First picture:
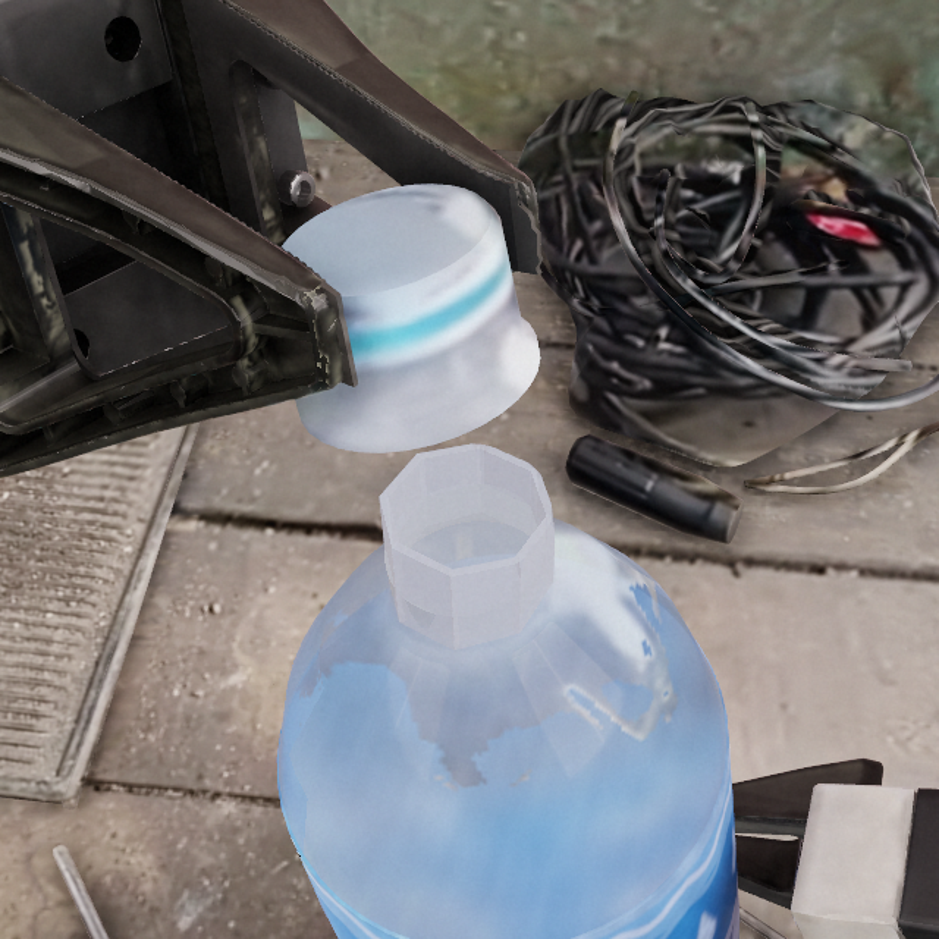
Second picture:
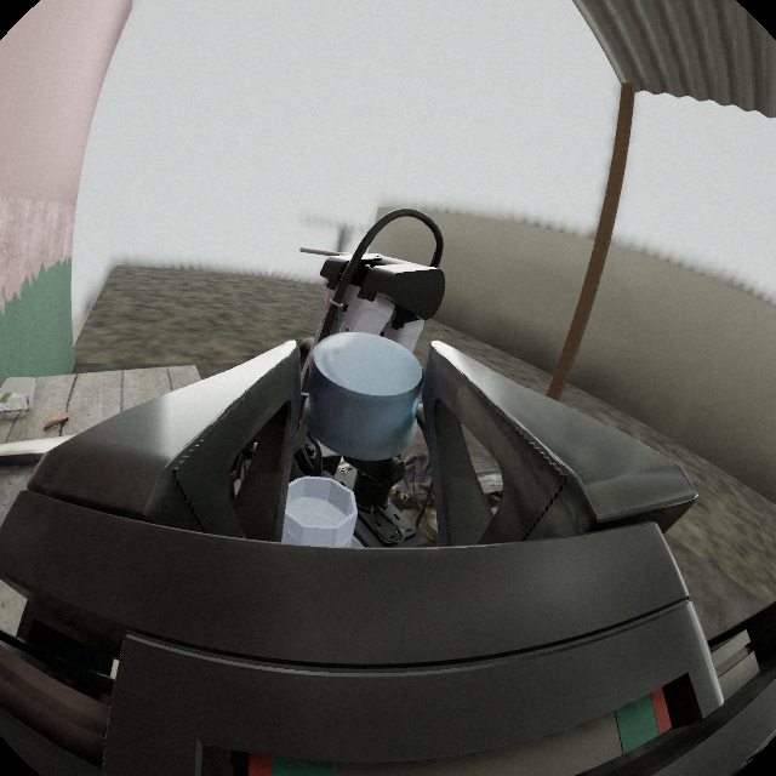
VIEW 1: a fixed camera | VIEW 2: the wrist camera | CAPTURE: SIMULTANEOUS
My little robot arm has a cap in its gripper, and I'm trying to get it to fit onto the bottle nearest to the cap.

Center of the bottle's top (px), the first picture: [465, 506]
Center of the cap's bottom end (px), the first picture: [418, 377]
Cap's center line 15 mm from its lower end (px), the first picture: [392, 284]
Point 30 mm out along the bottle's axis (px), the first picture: [461, 373]
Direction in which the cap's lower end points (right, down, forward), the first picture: [0.21, 0.77, 0.60]
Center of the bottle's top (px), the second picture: [319, 500]
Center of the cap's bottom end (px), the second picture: [360, 417]
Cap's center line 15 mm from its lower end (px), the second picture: [369, 377]
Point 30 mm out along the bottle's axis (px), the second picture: [330, 427]
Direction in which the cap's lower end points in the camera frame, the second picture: [-0.20, 0.77, 0.60]
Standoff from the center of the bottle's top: 35.2 mm
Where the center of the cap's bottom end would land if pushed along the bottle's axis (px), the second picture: [342, 505]
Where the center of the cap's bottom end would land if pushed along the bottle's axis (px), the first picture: [428, 536]
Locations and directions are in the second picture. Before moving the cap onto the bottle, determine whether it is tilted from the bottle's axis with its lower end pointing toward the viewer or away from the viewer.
Away
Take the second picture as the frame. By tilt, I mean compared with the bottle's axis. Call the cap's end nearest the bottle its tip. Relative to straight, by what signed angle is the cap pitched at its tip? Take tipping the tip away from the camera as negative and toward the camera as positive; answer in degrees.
-15°
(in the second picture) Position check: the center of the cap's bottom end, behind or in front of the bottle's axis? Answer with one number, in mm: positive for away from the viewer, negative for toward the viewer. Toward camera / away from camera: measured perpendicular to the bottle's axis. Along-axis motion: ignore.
-0.2
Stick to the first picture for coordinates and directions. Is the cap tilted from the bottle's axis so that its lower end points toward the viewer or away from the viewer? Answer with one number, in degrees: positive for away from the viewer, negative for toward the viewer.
-12
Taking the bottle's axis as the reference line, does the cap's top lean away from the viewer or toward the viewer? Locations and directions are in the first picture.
Away
